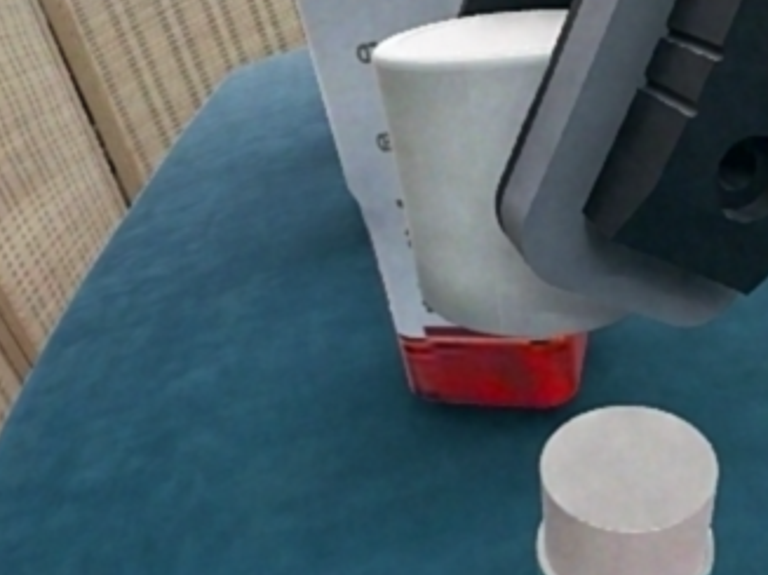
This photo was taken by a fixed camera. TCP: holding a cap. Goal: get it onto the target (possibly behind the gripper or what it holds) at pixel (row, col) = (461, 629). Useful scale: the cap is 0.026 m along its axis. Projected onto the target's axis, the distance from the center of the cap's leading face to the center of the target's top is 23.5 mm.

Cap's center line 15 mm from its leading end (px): x=522, y=139
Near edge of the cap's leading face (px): x=535, y=339
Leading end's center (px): x=536, y=273
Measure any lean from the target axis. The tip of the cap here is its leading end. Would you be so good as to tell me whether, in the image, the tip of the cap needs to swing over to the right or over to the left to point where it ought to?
It needs to swing 2° over to the right.
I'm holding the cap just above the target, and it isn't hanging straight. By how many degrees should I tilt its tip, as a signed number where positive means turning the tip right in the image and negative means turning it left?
2°
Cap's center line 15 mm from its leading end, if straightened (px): x=516, y=140
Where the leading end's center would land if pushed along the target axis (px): x=553, y=440
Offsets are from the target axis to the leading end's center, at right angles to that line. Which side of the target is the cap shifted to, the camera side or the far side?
The far side, 4 mm.
